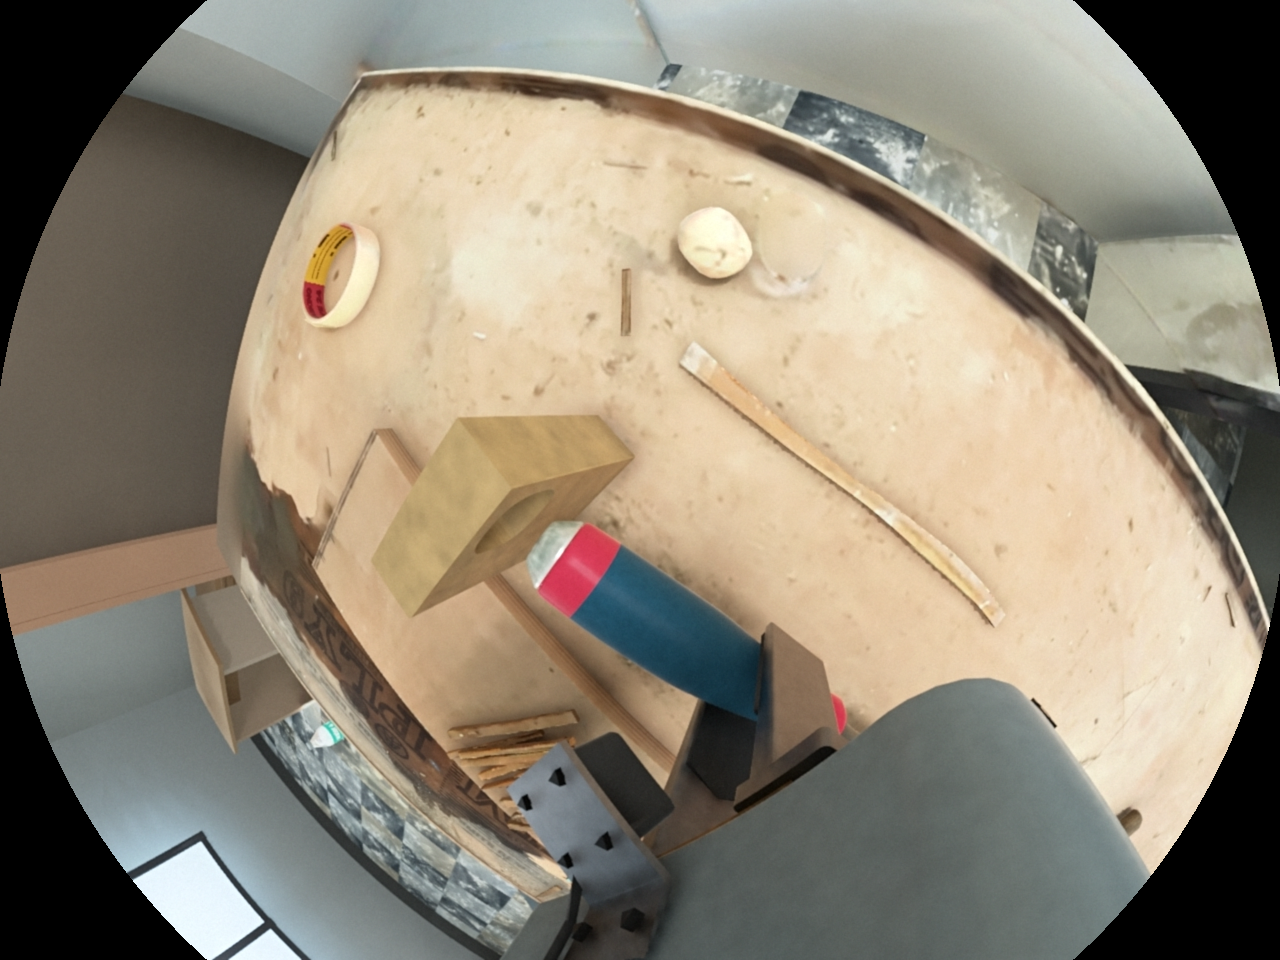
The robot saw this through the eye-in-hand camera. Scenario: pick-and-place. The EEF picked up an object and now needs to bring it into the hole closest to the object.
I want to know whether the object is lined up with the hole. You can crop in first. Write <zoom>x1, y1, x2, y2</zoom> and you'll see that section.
<zoom>370, 450, 750, 830</zoom>
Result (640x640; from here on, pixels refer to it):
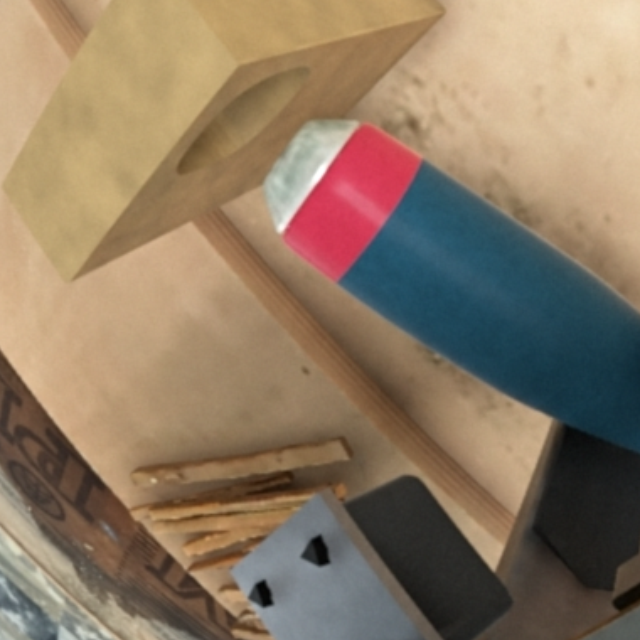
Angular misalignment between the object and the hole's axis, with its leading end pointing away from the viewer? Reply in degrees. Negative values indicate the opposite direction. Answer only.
-6
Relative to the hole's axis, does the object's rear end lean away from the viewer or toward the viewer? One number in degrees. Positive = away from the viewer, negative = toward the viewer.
6
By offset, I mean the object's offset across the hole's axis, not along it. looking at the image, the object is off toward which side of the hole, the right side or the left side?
the right side
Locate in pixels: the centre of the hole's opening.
(244, 121)
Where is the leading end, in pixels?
(283, 151)
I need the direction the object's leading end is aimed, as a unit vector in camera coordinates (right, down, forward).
[-0.81, -0.59, -0.03]
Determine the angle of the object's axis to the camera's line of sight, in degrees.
86°
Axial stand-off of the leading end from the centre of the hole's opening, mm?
10.7 mm
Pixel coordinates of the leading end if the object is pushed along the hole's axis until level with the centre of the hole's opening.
(253, 113)
